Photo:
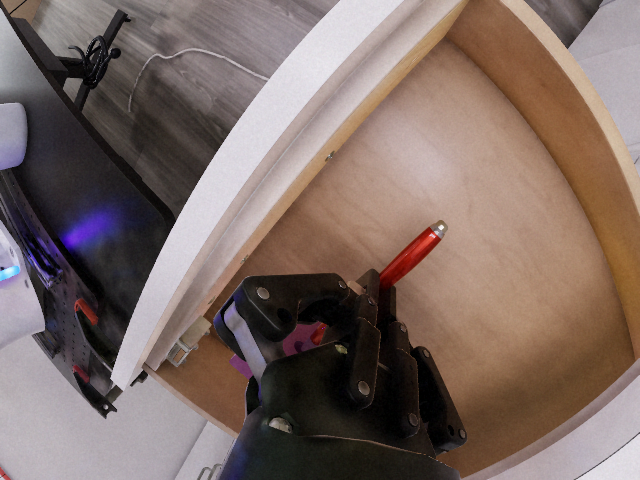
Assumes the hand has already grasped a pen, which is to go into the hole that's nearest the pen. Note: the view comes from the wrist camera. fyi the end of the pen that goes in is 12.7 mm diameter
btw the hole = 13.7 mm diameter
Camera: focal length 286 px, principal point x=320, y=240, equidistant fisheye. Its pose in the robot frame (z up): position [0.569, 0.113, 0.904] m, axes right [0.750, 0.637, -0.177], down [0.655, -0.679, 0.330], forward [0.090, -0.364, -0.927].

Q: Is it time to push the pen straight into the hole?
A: No. Shift the pen 1.7 mm toward the top of the picture and 3.3 mm further from the camera. Then push it straight in.
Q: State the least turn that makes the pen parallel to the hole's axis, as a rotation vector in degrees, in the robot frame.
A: [0, 0, 0]
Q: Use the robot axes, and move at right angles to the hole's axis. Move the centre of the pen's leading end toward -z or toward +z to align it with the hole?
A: -z
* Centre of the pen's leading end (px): x=302, y=350
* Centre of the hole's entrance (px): x=301, y=348
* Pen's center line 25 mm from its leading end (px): x=324, y=332
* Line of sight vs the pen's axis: 51.4°
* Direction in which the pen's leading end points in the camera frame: [-0.64, 0.68, 0.36]
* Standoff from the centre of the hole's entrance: 2.6 mm
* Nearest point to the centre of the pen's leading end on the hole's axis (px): x=303, y=346
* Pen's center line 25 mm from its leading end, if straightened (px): x=324, y=333
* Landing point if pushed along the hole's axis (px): x=300, y=351
